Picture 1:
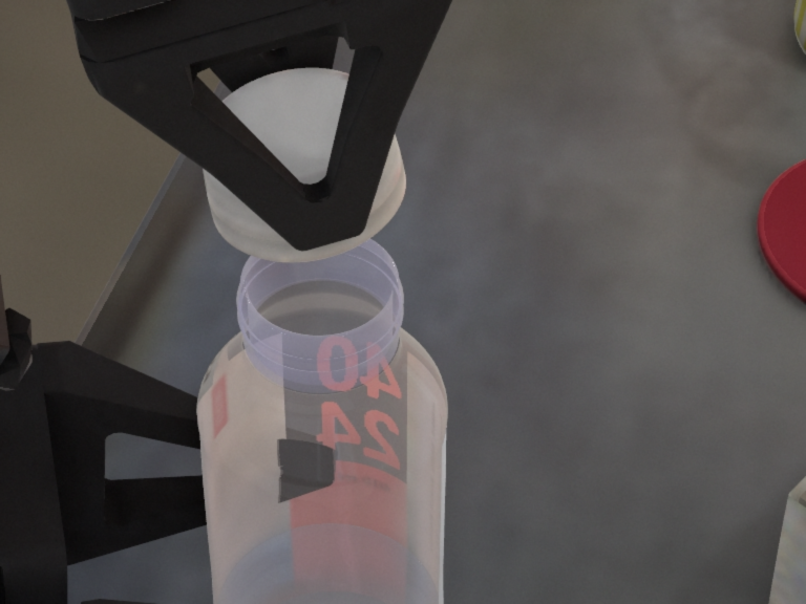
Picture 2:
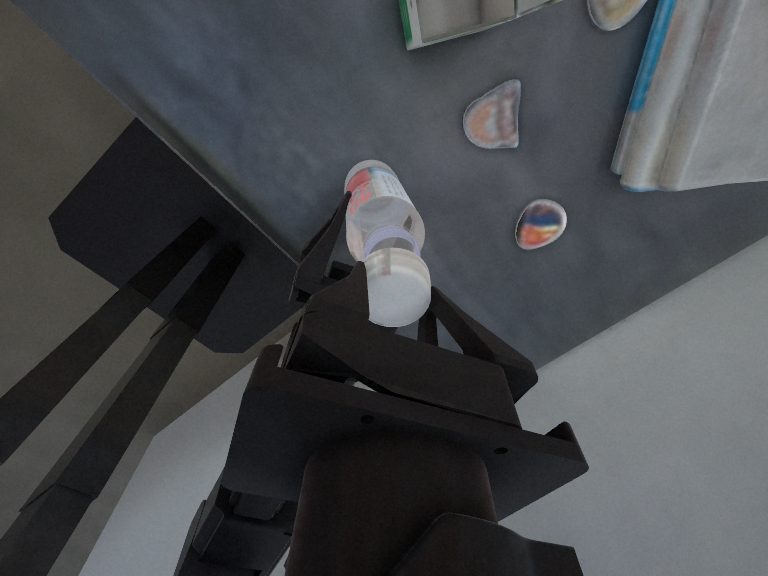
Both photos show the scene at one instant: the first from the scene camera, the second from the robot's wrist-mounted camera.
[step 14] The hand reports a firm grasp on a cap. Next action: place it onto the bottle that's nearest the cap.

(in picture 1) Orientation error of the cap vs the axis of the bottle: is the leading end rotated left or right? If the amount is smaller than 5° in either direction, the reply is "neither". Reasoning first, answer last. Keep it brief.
Leading end at (309, 197)
20 mm back along its center line: (292, 125)
If it were straight, that would be at (307, 127)
The difference has a component of 14.8 px left
At about 4.86 px/mm, that's 14.8 / 4.86 = 3.0 mm
Its tail end leans asin(3.0 / 20) = 9° that way, so its leading end points right
Answer: Right
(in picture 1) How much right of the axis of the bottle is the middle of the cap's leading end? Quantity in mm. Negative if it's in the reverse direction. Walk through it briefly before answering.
Leading end at (309, 197), bottle at (319, 280)
Gap along the axis ≈ 22.3 mm
Pushed straight on, it lands at (311, 271)
Its miss has a component of 7.8 px left
Scale that way ≈ 4.58 px/mm
Offset = 7.8 / 4.58 = 1.7 mm
Answer: -1.7
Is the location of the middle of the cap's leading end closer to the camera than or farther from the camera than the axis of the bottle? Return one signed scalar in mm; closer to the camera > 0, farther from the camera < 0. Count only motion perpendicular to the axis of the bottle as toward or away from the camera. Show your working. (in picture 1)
Picture 1: leading end at (309, 197), bottle at (319, 280)
Picture 2: leading end at (392, 278), bottle at (393, 261)
Let g be the gap along the axis, d the offset away from picture 1's camera, and s the offset to the right in picture 1
s ≈ -1.7 mm
In picture 1 it looks 17.6 mm out along the axis: 0.7 g + 0.72 d = 17.6
In picture 2 it looks 9.3 mm out along the axis: 0.45 g - 0.66 d - 0.6 s = 9.3
Solving: g = 22.4 mm, d = 2.7 mm
Answer: -2.7
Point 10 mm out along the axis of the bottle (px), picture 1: (318, 247)
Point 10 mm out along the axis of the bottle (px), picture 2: (395, 268)
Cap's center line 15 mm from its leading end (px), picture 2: (393, 294)
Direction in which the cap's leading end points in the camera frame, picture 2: [0.01, -0.60, 0.80]
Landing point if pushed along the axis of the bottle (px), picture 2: (388, 261)
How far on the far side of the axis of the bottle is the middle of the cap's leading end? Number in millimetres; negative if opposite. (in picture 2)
-0.9
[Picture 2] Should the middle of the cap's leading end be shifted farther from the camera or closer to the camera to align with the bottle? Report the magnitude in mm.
0.9 mm farther
